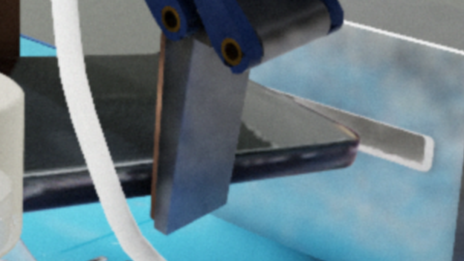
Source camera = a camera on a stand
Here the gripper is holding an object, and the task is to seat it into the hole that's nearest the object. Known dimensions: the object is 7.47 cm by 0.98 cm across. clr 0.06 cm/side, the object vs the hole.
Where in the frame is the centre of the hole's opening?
[329, 123]
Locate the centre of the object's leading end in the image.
[280, 108]
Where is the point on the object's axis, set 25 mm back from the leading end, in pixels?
[230, 111]
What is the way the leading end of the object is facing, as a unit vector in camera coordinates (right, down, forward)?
[0.57, -0.05, 0.82]
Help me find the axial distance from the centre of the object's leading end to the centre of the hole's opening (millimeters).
21
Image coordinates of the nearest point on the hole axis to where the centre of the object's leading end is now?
[288, 136]
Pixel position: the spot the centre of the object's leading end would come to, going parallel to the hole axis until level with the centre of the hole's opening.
[321, 96]
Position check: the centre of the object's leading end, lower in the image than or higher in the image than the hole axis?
Higher
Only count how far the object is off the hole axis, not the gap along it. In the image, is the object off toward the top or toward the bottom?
Top
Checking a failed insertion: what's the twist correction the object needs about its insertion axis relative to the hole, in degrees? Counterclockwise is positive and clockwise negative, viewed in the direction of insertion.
8°
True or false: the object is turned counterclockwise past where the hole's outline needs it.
False
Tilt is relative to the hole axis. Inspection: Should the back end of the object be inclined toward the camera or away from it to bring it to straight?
The back end should be inclined 5° away from the camera.
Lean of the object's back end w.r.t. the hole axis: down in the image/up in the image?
Up
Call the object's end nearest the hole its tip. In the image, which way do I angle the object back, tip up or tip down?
Tip up
